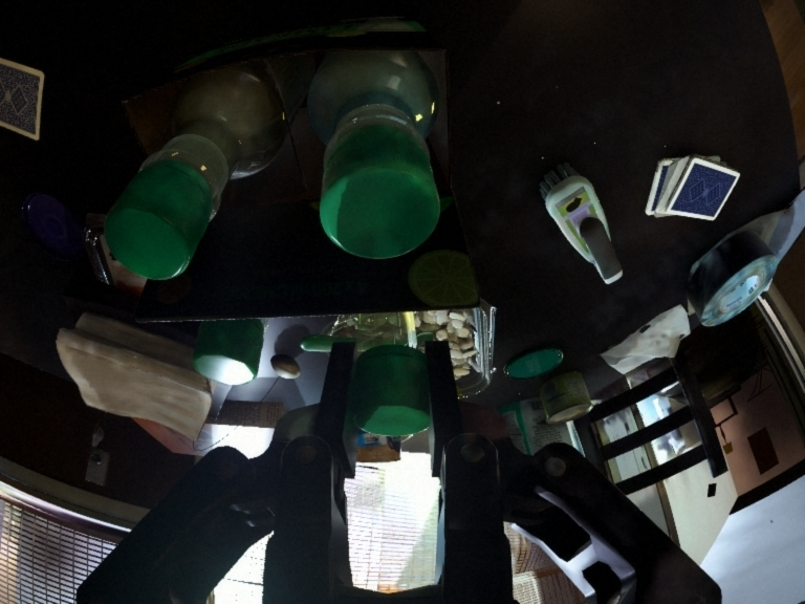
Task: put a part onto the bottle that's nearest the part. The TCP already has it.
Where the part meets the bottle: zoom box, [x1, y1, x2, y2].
[310, 340, 440, 470]
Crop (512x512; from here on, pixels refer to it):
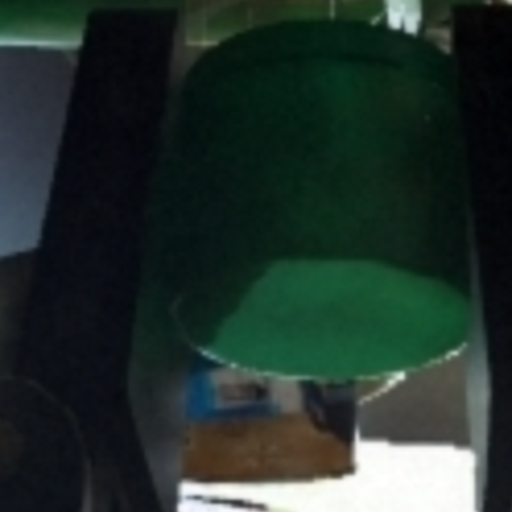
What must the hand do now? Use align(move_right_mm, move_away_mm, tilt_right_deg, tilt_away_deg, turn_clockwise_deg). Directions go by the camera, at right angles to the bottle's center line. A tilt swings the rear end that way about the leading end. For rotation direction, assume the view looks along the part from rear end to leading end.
align(-1.8, -2.7, 5, 5, 0)
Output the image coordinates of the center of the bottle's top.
(301, 39)
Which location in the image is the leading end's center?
(328, 106)
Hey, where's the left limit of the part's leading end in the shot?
(180, 106)
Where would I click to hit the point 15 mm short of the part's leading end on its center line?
(325, 269)
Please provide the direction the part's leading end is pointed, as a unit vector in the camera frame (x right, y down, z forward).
[0.00, -0.72, 0.70]
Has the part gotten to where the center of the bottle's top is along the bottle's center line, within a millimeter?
No
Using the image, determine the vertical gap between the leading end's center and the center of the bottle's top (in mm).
5.0 mm
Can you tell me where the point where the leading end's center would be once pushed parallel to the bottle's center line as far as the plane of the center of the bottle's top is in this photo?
(324, 54)
